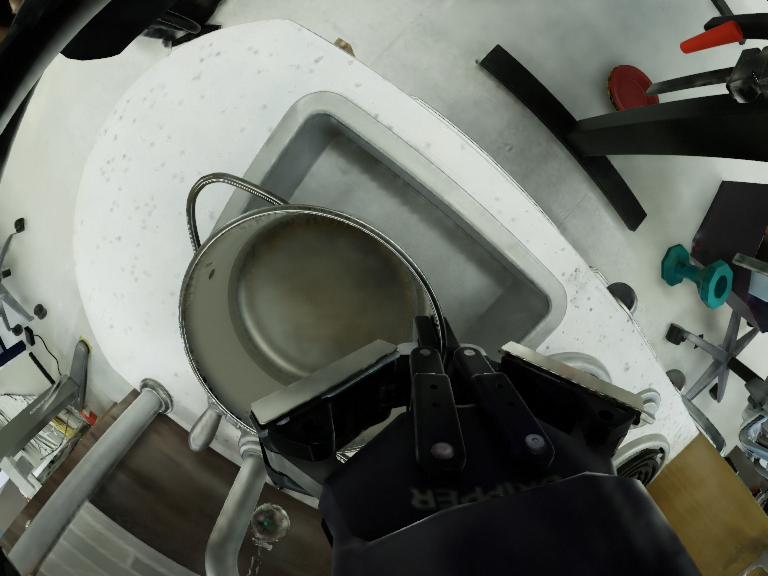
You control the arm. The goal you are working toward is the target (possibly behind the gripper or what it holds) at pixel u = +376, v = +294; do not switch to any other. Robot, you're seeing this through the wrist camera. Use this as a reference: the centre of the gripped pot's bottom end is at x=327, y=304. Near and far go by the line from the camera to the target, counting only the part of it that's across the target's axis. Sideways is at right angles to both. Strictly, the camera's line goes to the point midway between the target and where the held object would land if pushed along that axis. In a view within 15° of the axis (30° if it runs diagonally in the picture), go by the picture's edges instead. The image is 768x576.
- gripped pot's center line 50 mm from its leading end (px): x=306, y=341
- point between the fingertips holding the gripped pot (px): x=428, y=331
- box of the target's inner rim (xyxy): [203, 103, 556, 433]
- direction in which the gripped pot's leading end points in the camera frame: [0.04, -0.31, 0.95]
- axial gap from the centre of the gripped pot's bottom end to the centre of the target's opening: 33.8 mm
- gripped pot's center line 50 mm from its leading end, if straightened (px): x=306, y=343
